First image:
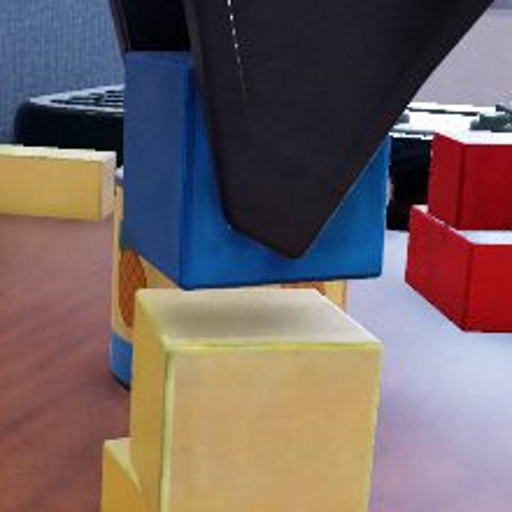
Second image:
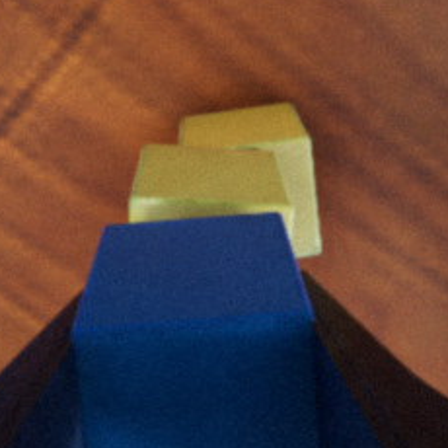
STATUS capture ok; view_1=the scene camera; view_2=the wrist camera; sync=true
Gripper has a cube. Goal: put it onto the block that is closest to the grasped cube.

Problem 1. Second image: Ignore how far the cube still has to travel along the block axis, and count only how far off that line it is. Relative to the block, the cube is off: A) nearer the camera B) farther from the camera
A
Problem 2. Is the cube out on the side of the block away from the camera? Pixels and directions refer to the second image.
No
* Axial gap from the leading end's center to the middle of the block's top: 8.7 mm
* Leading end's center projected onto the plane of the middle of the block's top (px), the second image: (198, 272)
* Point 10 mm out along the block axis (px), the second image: (210, 314)
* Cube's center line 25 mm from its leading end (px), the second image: (200, 407)
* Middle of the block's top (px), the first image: (248, 313)
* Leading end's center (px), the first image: (244, 260)
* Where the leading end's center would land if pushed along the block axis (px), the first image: (241, 317)
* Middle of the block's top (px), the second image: (208, 281)
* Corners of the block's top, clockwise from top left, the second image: (128, 198), (295, 202), (283, 359), (125, 356)
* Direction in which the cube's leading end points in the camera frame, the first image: [-0.01, 0.98, 0.21]
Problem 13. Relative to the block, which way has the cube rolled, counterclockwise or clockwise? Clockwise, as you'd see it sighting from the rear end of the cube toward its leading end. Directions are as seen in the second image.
Counterclockwise
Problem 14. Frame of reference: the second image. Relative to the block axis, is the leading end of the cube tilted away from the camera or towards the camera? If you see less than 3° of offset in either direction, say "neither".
neither
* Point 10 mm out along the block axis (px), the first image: (252, 248)
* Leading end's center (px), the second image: (198, 300)
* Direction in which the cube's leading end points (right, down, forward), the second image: [-0.04, -0.20, 0.98]
